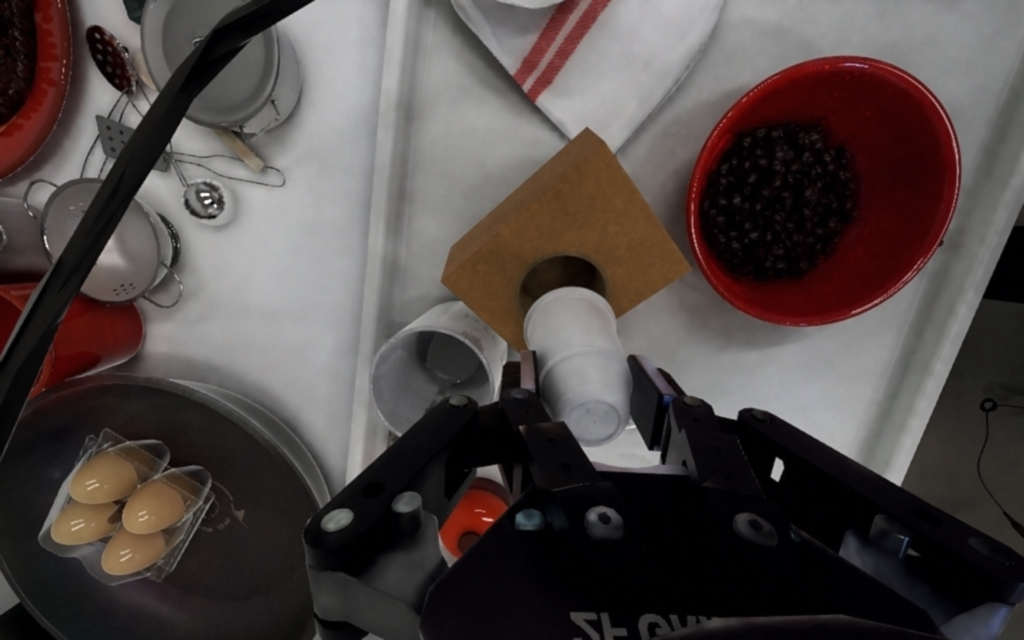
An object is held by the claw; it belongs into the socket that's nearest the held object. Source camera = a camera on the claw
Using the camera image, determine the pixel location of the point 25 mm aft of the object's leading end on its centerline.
(575, 353)
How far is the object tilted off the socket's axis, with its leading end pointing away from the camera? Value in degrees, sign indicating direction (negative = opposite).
7
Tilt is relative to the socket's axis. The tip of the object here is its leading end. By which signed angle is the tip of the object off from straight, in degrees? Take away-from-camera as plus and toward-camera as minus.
+7°
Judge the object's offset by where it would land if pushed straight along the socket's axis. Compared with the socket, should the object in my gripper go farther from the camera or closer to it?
It should go closer to the camera.
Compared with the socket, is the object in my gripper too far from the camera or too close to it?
It's too far from the camera.
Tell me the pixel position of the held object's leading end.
(569, 328)
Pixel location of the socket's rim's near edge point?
(553, 256)
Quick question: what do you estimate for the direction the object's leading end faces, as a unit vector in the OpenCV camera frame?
[0.02, -0.44, 0.90]
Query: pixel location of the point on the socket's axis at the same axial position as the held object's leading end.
(568, 323)
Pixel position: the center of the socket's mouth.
(562, 295)
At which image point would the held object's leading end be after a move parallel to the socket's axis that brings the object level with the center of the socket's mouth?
(562, 300)
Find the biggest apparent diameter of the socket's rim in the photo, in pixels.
88 px
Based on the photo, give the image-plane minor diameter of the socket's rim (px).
75 px
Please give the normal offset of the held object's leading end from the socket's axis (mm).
3.2 mm
